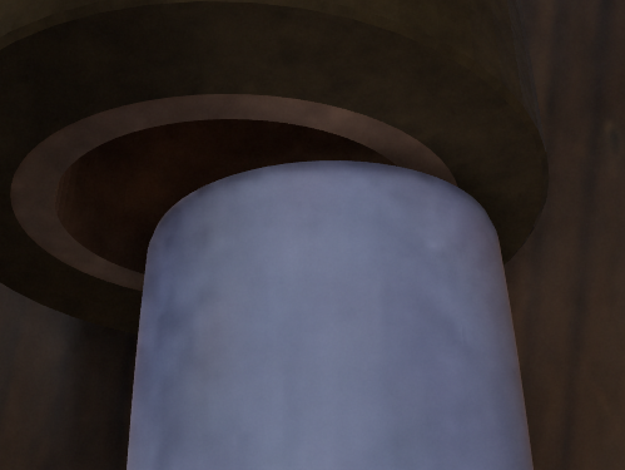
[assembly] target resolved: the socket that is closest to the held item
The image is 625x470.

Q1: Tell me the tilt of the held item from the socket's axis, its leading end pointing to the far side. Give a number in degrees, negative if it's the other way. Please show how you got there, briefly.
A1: If it were straight, the held item would be seen about 59° from end-on
It's seen about 58° from end-on
Its rear end leans 59 - 58 = 1° to the near side, so its leading end points to the far side
=> 1
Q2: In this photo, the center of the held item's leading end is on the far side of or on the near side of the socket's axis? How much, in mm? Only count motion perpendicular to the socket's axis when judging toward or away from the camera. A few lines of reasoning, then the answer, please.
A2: Leading end at (324, 242), socket at (239, 213)
Gap along the axis ≈ 1.5 mm
Pushed straight in, it lands at (324, 229)
Its miss has a component of 14.7 px to the far side
Scale that way ≈ 5.24 px/mm
Offset = 14.7 / 5.24 = 2.8 mm
=> 2.8 mm to the far side
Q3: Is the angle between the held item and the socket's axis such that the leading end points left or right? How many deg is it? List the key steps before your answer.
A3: Leading end at (324, 242)
20 mm back along its center line: (330, 433)
If it were straight, that would be at (325, 435)
The difference has a component of 4.6 px right
At about 11.16 px/mm, that's 4.6 / 11.16 = 0.4 mm
Its rear end leans asin(0.4 / 20) = 1° that way, so its leading end points left
=> 1 degree left
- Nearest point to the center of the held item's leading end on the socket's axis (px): (238, 226)
